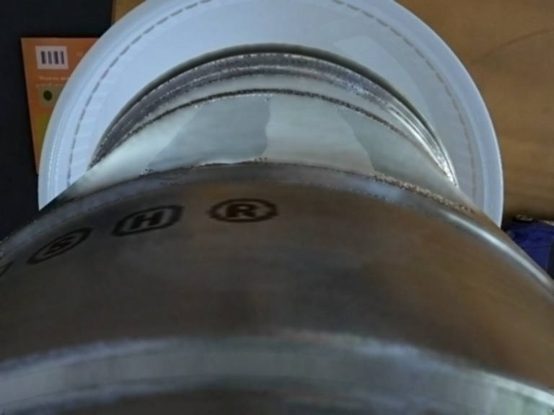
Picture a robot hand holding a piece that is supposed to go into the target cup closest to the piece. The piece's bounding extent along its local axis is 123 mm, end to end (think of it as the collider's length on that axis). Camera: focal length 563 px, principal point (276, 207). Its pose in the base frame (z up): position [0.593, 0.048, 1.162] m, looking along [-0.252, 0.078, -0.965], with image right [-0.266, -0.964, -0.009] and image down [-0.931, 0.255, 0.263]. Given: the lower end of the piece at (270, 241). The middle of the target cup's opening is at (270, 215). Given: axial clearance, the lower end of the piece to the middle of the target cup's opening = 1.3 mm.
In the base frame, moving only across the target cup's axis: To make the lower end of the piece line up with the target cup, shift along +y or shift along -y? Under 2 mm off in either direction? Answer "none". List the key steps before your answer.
Move right ≈ -0.6 mm, along [-0.33, -0.94, 0.00]
Move farther from the camera ≈ -6.2 mm, along [-0.94, 0.33, 0.00]
y: -0.6 × -0.94 + -6.2 × 0.33 = -1.5 mm
Answer: none

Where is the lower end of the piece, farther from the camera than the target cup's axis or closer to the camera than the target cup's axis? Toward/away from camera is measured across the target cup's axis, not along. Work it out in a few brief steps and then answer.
Leading end at (270, 241), target cup at (270, 215)
Gap along the axis ≈ 1.3 mm
Pushed straight in, it lands at (270, 239)
Its miss has a component of 23.5 px farther from the camera
Scale that way ≈ 3.79 px/mm
Offset = 23.5 / 3.79 = 6.2 mm
Answer: farther

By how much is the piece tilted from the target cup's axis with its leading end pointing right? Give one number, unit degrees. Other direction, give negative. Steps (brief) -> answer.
Leading end at (270, 241)
50 mm back along its center line: (265, 339)
If it were straight, that would be at (264, 338)
The difference has a component of 1.1 px right
At about 6.06 px/mm, that's 1.1 / 6.06 = 0.2 mm
Its rear end leans asin(0.2 / 50) = 0° that way
Answer: 0

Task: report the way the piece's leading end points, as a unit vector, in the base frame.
[0.01, 0.00, -1.00]

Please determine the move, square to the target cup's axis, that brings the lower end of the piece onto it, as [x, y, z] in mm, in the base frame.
[6.0, -1.5, 0.0]

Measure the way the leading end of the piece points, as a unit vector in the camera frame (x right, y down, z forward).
[0.01, -0.27, 0.96]

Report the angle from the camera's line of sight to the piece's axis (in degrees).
19

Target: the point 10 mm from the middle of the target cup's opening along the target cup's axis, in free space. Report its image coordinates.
(269, 227)

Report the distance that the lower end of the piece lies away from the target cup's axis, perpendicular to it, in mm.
6.2

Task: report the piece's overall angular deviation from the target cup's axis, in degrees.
0
